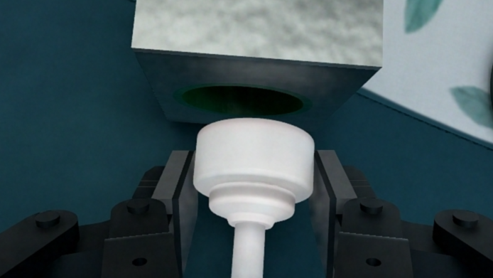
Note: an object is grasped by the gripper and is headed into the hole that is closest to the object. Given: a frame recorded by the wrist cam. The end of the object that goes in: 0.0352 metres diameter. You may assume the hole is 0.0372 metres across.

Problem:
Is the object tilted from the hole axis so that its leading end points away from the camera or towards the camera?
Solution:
away
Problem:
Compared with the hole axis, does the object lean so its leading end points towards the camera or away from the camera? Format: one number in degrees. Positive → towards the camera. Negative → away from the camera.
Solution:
-13
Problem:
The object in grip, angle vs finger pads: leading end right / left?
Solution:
right
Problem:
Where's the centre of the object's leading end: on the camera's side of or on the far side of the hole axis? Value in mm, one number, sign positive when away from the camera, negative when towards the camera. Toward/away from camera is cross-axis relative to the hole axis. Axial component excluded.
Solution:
-0.2
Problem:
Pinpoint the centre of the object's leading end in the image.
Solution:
[255, 141]
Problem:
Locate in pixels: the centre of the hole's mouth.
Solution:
[242, 102]
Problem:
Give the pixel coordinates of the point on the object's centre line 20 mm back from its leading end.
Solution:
[251, 206]
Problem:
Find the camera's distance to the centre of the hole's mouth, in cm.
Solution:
15.8 cm
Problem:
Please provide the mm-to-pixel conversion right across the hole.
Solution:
3.3
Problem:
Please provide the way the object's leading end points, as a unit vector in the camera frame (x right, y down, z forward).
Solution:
[0.07, -0.91, 0.40]
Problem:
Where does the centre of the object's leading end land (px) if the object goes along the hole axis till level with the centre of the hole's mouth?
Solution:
[257, 103]
